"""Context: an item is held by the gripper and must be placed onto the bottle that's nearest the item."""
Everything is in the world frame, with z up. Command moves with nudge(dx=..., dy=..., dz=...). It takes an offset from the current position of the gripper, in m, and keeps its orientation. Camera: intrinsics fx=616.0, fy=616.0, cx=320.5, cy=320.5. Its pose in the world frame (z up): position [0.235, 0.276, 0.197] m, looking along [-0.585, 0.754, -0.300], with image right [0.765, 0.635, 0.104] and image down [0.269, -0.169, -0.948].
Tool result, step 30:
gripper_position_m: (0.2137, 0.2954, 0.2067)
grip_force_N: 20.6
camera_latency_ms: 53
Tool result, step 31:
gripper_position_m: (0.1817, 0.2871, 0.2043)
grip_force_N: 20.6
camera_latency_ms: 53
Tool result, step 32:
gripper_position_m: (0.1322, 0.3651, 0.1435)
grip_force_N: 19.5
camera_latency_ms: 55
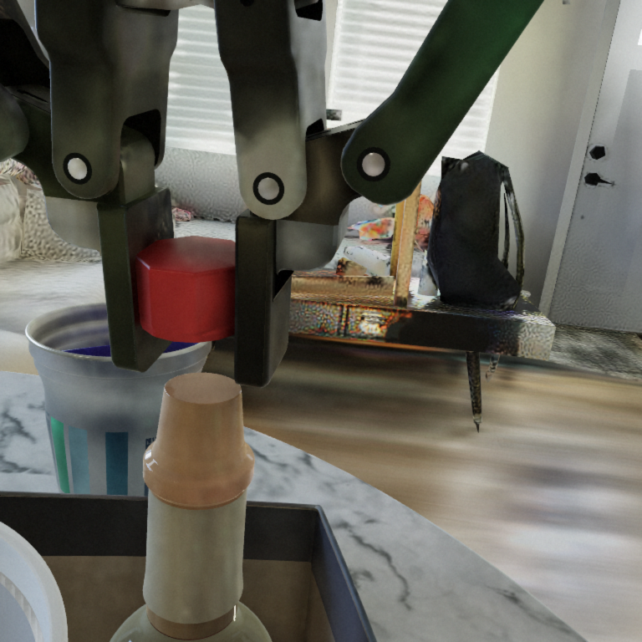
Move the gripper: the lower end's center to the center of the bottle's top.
nudge(dx=0.0002, dy=0.0031, dz=-0.0173)

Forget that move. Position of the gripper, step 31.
(0.1817, 0.2871, 0.2043)
